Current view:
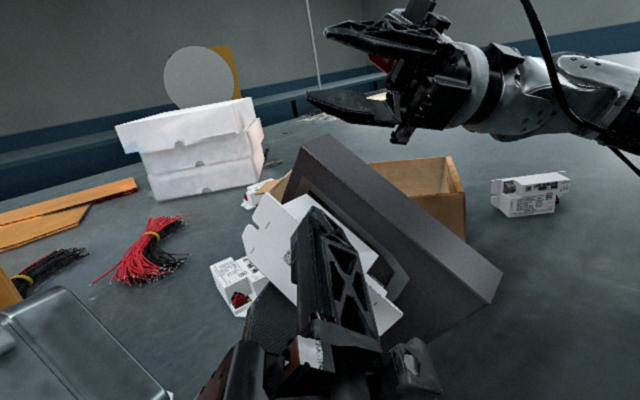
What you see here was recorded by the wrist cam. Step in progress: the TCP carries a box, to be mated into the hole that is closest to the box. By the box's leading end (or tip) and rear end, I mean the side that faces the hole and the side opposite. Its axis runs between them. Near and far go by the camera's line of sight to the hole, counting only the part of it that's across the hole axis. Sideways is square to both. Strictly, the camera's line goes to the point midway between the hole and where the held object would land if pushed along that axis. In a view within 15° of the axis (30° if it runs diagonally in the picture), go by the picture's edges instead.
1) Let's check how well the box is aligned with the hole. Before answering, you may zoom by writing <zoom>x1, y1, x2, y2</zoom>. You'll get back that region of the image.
<zoom>230, 110, 460, 340</zoom>
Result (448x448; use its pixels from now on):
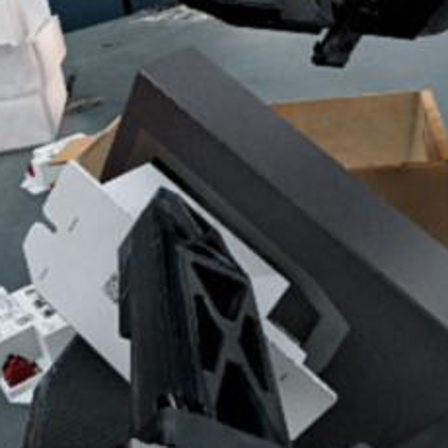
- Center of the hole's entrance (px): (211, 273)
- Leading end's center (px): (198, 283)
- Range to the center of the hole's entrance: 18.1 cm
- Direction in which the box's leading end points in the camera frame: [0.46, -0.25, 0.86]
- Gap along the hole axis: 6.8 mm
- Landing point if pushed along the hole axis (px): (212, 271)
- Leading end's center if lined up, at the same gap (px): (197, 285)
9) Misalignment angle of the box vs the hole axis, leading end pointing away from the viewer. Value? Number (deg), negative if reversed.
+16
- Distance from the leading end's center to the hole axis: 0.8 mm
